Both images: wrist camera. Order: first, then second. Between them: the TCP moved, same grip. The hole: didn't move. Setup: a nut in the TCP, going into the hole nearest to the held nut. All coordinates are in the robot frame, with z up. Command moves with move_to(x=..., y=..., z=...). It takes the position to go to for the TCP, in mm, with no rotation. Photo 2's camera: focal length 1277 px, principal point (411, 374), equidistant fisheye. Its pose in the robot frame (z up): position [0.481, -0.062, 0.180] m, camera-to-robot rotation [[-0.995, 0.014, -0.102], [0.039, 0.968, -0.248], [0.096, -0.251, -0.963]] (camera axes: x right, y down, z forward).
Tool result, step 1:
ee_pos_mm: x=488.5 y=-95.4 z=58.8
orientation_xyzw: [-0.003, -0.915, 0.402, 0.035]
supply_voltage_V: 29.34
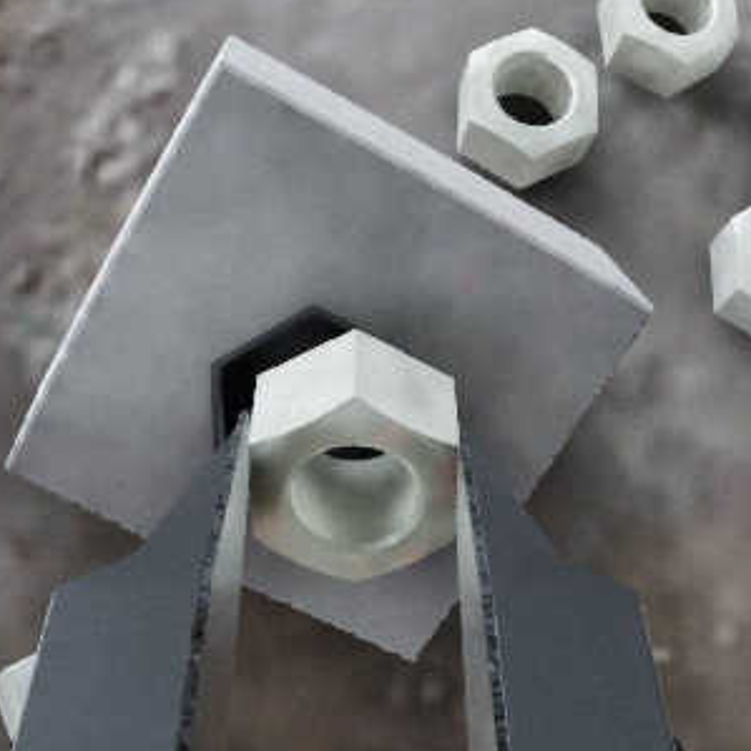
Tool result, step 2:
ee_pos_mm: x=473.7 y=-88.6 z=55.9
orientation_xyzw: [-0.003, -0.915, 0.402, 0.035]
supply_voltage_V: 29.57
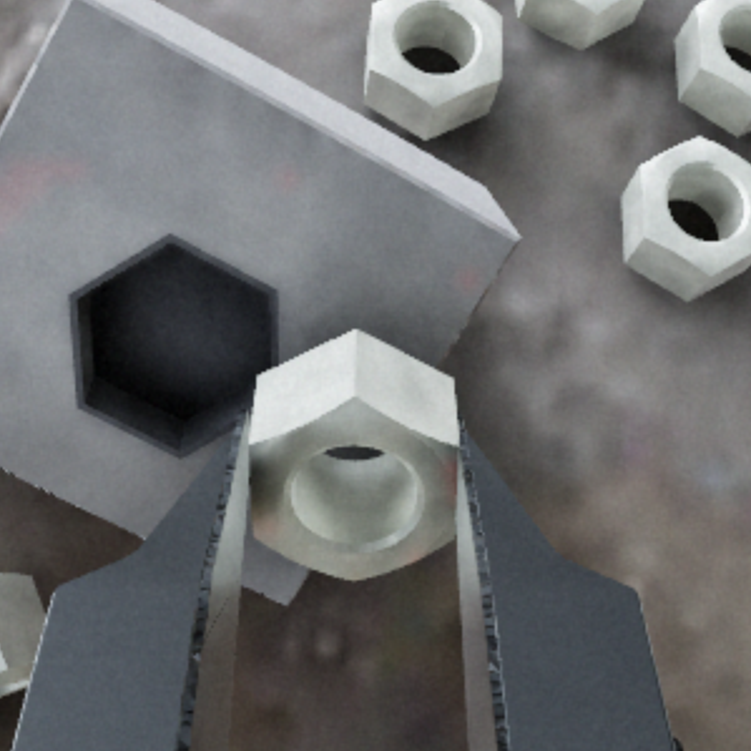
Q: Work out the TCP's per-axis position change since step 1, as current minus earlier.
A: x=-14.8 y=6.8 z=-2.9
